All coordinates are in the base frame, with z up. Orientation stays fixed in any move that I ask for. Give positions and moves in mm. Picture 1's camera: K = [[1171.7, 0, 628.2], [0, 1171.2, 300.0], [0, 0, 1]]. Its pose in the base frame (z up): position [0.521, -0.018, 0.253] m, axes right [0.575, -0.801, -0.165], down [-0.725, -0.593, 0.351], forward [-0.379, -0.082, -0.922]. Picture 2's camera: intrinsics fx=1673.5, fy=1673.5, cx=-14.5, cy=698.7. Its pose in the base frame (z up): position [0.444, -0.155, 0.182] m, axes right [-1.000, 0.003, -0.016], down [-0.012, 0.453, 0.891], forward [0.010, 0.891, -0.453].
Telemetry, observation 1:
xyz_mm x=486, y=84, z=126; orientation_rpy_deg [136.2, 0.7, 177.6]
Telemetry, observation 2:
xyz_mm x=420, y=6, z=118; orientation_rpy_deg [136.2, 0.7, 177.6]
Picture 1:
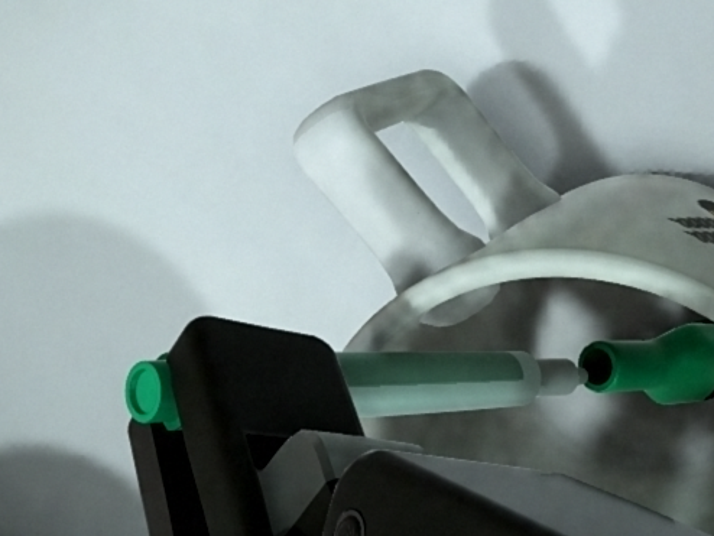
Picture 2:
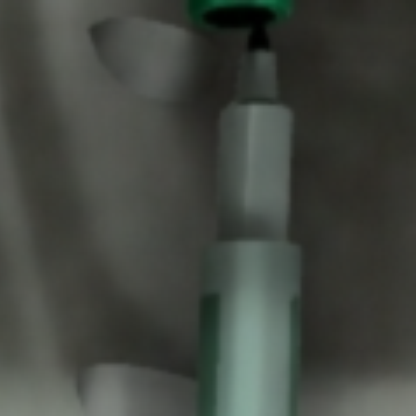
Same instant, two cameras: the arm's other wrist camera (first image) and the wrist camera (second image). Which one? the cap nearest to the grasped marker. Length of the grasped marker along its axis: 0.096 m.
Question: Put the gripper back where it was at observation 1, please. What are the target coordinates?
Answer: x=486, y=84, z=126

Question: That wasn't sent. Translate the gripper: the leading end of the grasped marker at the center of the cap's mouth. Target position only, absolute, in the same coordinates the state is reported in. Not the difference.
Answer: x=422, y=6, z=117
